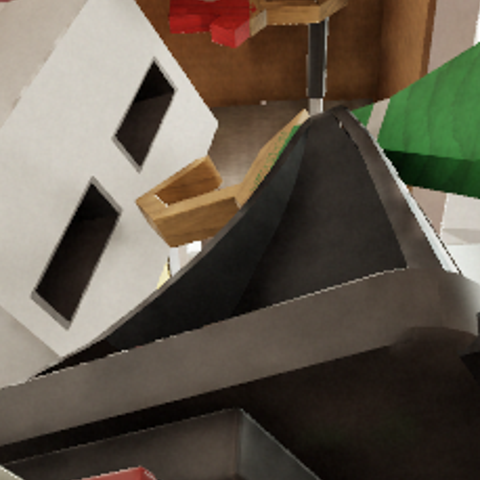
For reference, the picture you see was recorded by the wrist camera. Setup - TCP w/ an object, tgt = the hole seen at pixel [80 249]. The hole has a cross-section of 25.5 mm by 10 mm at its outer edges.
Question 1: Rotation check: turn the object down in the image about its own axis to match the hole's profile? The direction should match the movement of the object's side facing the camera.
yes

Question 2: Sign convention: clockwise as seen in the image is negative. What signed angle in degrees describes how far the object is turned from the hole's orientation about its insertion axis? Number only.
-15

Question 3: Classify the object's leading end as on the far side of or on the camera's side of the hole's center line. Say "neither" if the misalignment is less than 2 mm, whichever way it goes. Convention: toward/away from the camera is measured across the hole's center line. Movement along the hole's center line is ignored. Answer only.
far side

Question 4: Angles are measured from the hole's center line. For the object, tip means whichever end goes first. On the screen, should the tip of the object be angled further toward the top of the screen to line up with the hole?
Yes

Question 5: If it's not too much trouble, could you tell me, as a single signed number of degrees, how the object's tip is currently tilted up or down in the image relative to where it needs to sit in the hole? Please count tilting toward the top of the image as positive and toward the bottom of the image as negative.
-6°

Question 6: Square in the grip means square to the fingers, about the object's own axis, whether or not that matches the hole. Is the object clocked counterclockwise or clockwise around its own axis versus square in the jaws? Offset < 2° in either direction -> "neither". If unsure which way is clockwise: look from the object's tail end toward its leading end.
clockwise

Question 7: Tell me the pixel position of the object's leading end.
(142, 213)

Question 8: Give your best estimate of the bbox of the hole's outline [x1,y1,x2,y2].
[34, 181, 119, 323]

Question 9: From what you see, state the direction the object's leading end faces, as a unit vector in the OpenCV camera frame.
[-0.84, 0.29, 0.47]

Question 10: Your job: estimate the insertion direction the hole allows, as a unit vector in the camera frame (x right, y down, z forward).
[-0.87, 0.18, 0.46]

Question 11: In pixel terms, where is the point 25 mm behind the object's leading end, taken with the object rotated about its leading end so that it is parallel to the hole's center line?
(246, 196)

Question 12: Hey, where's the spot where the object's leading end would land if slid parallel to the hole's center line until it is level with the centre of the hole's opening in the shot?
(131, 215)
